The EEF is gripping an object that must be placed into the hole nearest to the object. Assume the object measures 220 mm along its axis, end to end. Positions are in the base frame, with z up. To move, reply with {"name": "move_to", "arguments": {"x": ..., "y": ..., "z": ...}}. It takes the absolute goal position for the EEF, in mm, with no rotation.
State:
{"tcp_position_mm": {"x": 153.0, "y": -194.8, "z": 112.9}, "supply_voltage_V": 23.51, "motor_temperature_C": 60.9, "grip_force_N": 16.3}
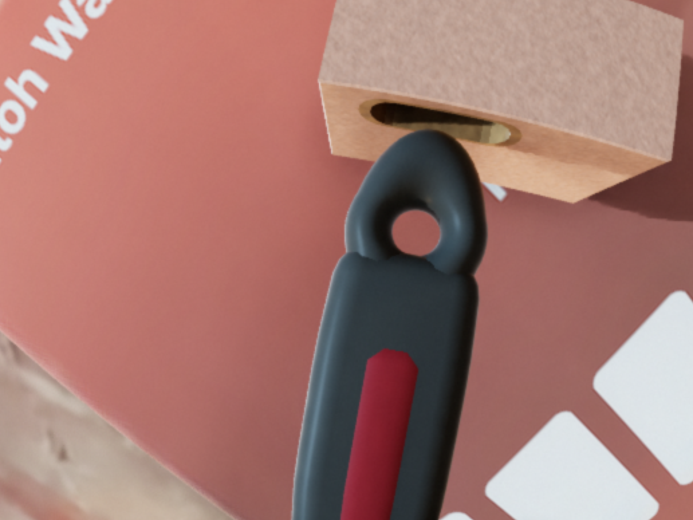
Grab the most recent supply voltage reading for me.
23.51 V
